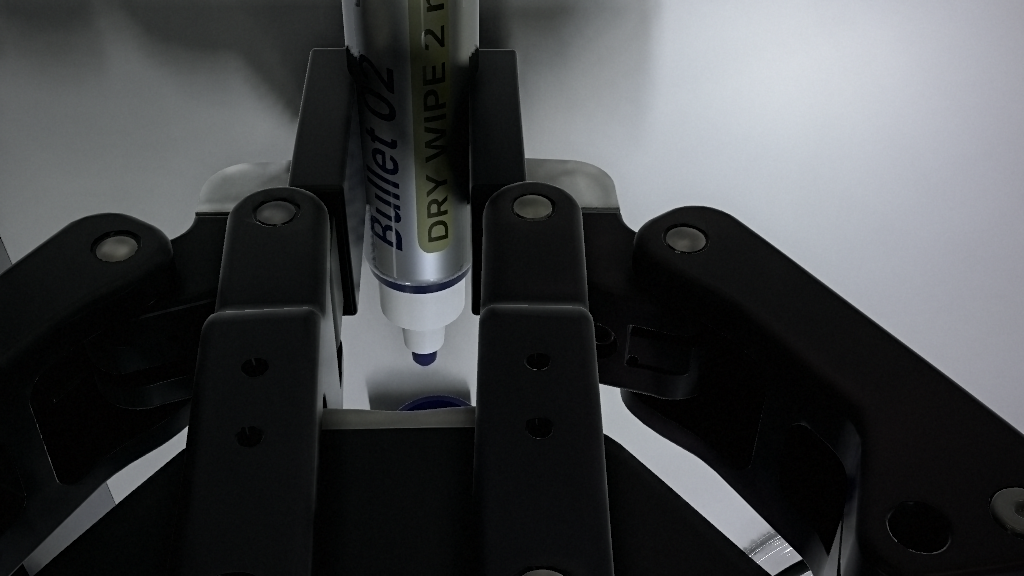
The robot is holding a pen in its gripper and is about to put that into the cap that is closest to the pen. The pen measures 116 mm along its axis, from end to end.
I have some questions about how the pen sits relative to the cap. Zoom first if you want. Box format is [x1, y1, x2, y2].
[240, 170, 600, 530]
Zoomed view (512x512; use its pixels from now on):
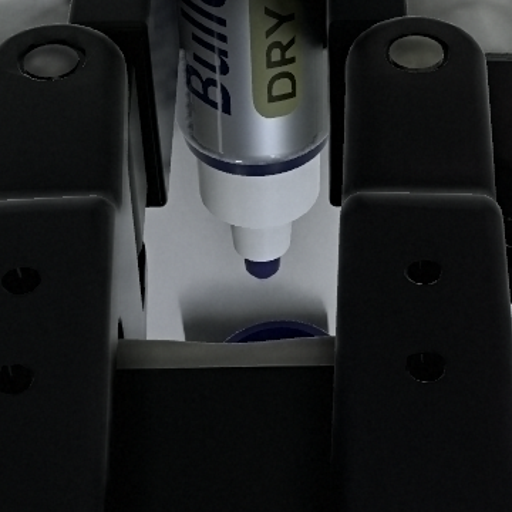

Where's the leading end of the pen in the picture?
(263, 282)

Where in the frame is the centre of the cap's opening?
(276, 369)

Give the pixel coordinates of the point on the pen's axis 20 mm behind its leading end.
(258, 162)

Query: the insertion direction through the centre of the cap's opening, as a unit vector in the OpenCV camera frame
[0.05, 0.75, 0.66]

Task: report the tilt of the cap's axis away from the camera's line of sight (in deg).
42.1

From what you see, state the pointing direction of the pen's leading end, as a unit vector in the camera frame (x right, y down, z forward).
[-0.02, 0.75, 0.66]

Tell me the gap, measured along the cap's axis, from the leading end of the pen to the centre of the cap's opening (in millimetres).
17

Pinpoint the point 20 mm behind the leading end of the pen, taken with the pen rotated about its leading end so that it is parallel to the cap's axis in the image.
(246, 163)

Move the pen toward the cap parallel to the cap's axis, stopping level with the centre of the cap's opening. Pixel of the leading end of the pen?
(275, 372)

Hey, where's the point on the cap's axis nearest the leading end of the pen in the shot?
(263, 279)

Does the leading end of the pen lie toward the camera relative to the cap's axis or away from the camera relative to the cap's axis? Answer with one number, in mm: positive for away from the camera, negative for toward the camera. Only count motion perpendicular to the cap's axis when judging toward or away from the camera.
0

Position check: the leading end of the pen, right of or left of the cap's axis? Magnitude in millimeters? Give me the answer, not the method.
0 mm
